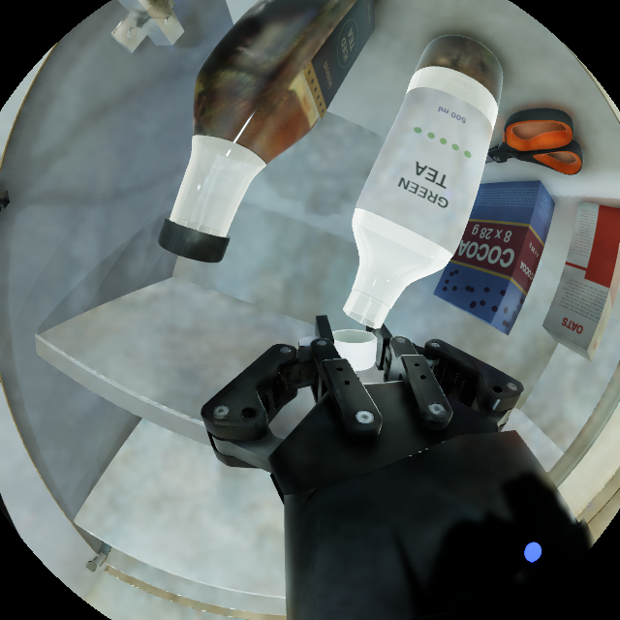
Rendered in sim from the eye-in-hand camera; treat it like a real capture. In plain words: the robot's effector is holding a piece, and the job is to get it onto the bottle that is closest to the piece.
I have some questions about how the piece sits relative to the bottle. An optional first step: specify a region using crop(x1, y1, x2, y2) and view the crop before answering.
crop(310, 260, 410, 360)
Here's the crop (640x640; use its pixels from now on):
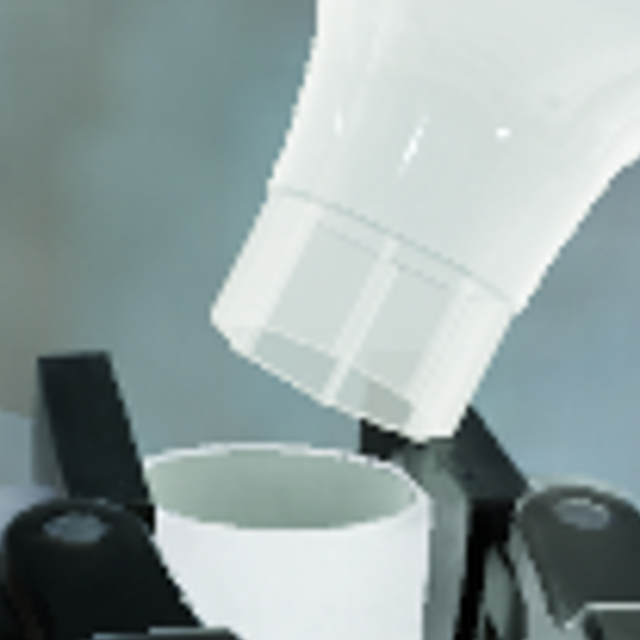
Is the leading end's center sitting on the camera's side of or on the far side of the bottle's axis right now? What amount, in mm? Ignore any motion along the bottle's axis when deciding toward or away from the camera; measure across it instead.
Hard to tell from this view: probably between 2 mm to the camera's side and 11 mm to the far side. I'd look again from closer, or from another side.
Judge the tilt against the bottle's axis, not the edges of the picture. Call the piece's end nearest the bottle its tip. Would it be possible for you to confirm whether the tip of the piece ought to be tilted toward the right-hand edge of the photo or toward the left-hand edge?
It ought to be tilted toward the right-hand edge.
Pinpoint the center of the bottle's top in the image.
(330, 376)
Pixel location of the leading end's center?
(273, 486)
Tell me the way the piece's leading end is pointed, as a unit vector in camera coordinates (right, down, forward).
[0.00, -0.98, -0.19]
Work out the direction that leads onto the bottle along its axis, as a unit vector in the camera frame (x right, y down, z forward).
[0.40, -0.88, -0.24]
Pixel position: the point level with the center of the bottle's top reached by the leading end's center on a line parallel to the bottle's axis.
(330, 376)
